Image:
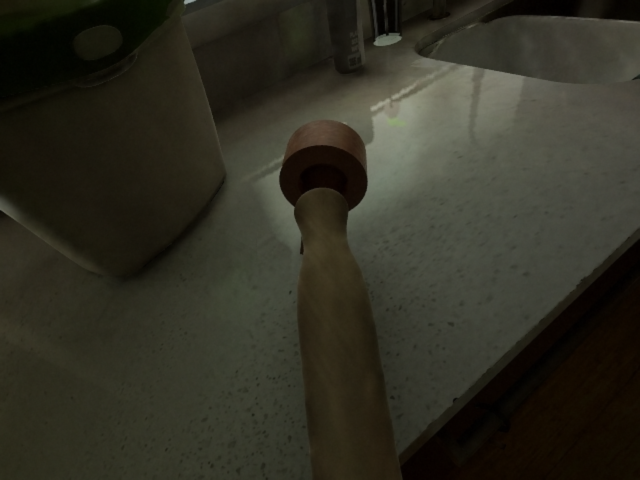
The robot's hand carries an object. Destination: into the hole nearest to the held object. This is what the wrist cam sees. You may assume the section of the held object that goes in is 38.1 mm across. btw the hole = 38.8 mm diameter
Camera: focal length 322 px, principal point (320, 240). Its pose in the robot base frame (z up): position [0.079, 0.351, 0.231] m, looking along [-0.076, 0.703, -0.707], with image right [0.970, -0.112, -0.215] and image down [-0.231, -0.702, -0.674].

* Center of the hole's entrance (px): (323, 185)
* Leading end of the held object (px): (320, 206)
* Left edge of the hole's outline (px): (297, 182)
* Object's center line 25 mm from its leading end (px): (323, 230)
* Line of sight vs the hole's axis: 38°
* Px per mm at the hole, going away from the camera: 1.0
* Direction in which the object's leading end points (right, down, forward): [-0.08, -0.71, 0.70]
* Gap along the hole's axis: 27.6 mm
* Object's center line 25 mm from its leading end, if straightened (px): (317, 231)
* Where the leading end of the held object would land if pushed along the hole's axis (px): (323, 182)
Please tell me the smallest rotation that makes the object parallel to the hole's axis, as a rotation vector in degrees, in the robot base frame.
[0, 0, -9]
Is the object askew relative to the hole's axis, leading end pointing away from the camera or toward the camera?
Away
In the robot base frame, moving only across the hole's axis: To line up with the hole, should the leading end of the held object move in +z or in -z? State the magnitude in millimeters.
-z, 2.3 mm
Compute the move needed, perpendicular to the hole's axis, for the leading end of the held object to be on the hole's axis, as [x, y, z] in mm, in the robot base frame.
[-0.6, 0.1, -2.3]
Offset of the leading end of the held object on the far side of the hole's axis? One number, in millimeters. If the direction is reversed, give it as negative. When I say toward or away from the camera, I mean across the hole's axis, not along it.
-2.4
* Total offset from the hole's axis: 2.4 mm
